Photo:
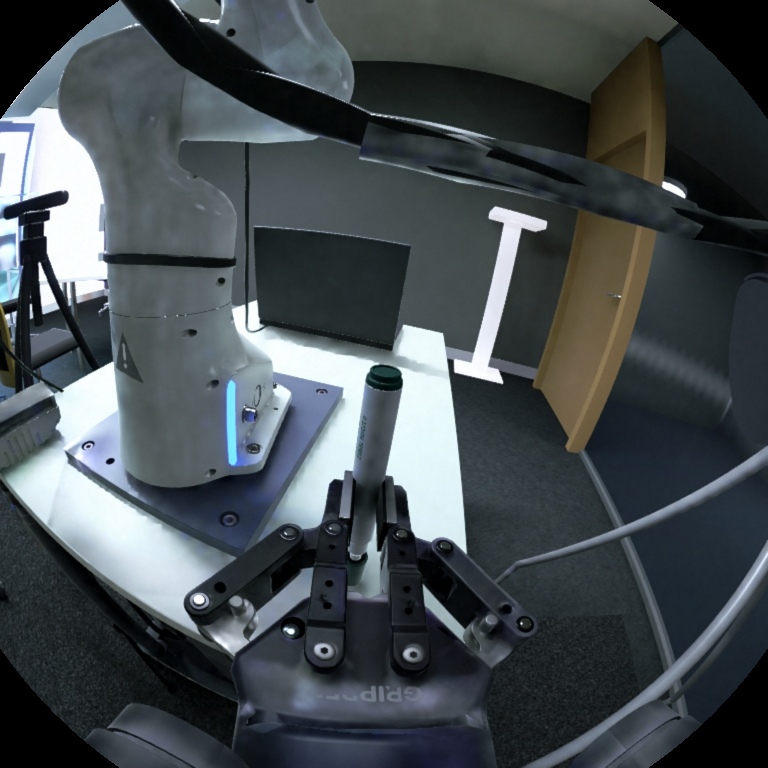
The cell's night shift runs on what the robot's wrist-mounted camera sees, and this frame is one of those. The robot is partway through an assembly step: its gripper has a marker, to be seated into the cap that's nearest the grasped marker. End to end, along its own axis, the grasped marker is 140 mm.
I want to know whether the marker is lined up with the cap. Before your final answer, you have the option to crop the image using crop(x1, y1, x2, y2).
crop(300, 520, 400, 620)
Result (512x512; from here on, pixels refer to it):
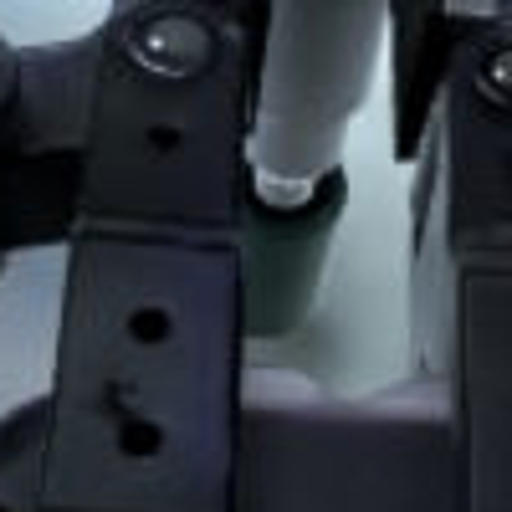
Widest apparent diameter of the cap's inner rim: 101 px
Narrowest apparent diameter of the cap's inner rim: 80 px
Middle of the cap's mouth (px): [285, 181]
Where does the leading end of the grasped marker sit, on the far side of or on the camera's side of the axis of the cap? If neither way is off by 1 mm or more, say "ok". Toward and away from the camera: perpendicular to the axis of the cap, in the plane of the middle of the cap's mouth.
Camera's side
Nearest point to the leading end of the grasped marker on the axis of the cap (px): [288, 167]
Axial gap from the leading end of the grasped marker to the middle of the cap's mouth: 3 mm
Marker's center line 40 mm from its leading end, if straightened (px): [315, 21]
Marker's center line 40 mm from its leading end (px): [311, 20]
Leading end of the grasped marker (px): [281, 202]
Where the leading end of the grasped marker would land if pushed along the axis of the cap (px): [278, 216]
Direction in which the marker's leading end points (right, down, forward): [-0.15, 0.90, 0.42]
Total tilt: 1°
